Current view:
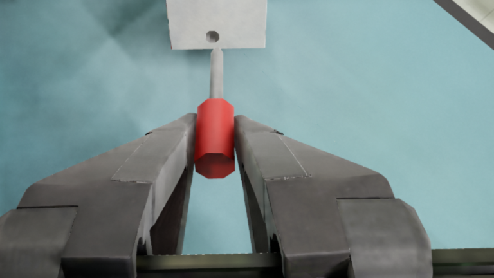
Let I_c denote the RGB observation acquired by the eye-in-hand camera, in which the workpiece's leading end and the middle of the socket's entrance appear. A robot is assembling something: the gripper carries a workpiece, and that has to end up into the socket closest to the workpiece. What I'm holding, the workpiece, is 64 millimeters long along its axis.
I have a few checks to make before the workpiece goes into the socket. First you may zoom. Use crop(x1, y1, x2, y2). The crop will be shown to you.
crop(130, 0, 260, 130)
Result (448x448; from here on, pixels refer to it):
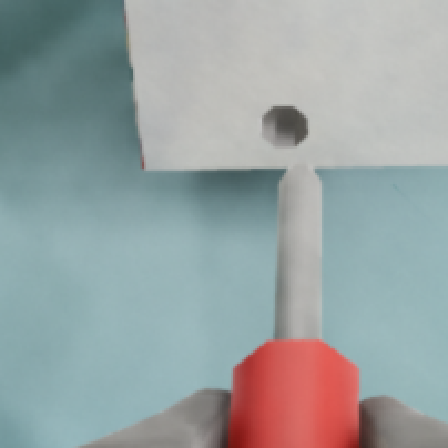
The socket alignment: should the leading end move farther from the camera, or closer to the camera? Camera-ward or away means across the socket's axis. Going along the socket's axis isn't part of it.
Farther
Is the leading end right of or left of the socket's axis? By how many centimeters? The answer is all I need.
Right, 0.2 cm
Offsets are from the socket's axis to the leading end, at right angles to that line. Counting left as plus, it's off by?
-2 mm
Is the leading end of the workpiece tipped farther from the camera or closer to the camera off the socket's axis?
Closer
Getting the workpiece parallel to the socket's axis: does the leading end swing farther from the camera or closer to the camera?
Farther
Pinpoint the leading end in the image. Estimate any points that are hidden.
x=300, y=168
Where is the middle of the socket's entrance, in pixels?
x=284, y=127
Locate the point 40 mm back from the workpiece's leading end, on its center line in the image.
x=296, y=397
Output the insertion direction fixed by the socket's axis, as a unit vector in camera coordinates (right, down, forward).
[-0.05, -0.70, 0.72]
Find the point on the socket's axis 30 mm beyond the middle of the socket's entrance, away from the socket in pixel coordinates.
x=282, y=260
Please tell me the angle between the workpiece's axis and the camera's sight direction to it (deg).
36 degrees
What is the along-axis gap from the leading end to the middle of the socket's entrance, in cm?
2.2 cm
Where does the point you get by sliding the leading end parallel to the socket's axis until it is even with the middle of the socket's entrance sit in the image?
x=301, y=75
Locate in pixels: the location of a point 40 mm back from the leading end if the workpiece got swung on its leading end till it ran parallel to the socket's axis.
x=300, y=384
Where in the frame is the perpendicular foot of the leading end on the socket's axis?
x=282, y=221
